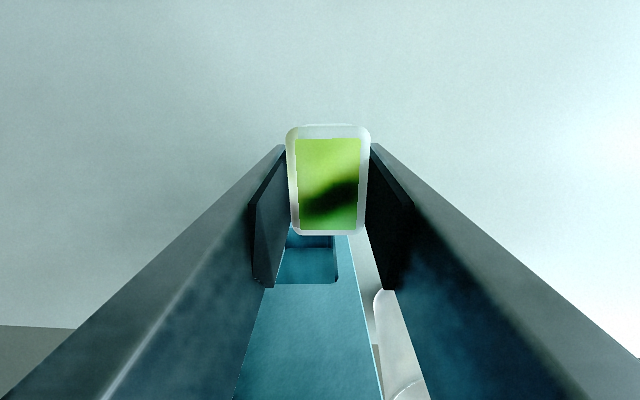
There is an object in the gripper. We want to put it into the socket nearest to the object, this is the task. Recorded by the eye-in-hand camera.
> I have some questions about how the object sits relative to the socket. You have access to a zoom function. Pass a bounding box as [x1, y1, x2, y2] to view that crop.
[180, 30, 440, 290]
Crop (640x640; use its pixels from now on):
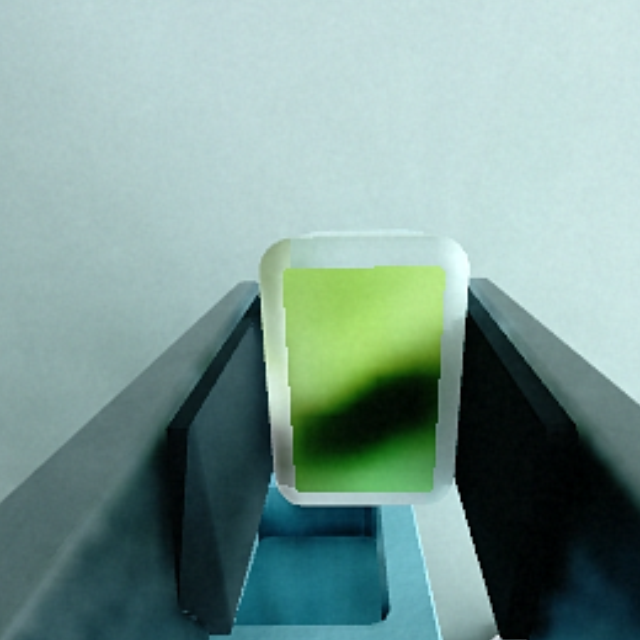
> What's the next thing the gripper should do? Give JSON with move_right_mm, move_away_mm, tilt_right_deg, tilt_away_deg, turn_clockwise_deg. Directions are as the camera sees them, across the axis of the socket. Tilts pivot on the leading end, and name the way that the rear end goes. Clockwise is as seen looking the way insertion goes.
{"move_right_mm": -14.0, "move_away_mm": -4.7, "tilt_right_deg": 0, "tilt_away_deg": 1, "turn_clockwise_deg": -1}
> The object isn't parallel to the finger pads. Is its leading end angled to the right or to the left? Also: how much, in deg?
0°
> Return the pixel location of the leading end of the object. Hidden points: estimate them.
x=362, y=440
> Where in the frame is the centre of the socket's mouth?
x=303, y=519
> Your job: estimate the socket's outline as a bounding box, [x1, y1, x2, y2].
[178, 457, 391, 626]
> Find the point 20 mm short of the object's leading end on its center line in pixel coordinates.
x=362, y=352
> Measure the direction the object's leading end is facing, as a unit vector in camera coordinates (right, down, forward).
[0.02, 0.93, 0.37]
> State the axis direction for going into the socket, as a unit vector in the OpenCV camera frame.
[0.02, 0.94, 0.35]
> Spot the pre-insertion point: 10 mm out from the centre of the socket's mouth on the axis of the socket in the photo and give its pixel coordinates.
x=300, y=480
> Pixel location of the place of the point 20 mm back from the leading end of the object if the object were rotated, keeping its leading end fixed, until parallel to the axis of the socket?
x=361, y=352
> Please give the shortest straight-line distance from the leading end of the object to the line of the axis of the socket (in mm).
14.7
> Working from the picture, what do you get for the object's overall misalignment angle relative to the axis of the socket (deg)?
1
